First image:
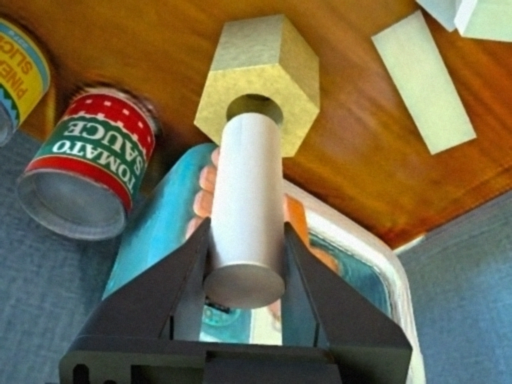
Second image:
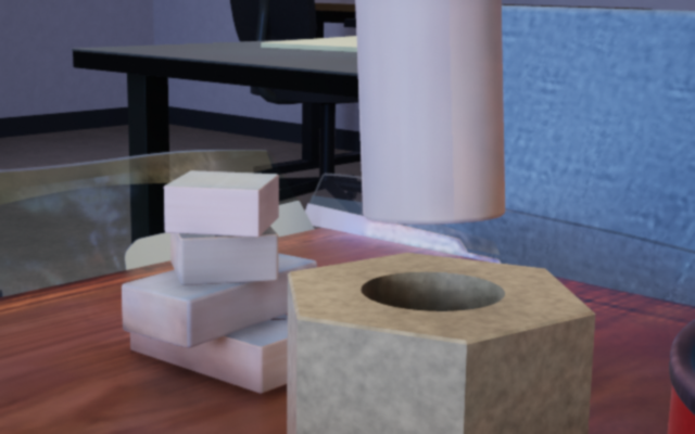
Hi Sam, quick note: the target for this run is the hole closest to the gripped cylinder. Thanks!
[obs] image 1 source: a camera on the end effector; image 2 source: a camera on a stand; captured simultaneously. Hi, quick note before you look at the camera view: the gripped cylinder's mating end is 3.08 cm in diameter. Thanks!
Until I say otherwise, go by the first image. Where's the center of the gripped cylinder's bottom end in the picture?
[251, 136]
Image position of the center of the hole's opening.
[254, 118]
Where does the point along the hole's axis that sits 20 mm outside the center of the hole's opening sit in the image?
[250, 141]
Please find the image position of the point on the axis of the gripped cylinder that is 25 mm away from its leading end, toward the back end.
[251, 168]
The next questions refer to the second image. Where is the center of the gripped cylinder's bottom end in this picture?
[433, 216]
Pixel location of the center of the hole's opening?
[432, 290]
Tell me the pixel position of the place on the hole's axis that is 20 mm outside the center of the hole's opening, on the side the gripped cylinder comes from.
[435, 199]
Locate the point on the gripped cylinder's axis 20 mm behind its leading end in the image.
[431, 122]
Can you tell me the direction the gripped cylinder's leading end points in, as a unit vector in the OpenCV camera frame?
[0.03, 0.99, 0.12]
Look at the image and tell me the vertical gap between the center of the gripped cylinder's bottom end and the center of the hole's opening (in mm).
16.4
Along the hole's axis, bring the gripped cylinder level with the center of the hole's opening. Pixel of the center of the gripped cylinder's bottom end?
[431, 290]
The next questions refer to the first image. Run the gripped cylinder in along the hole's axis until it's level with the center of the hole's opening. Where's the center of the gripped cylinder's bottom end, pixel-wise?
[254, 117]
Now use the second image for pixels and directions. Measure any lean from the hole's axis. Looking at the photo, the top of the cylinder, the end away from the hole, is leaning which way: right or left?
left
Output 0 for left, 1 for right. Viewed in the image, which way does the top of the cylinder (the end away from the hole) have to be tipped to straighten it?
1
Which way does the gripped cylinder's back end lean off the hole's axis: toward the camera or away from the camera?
away
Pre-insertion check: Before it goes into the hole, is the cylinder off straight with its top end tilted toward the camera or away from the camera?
Its top end is tilted 5.0° away from the camera.
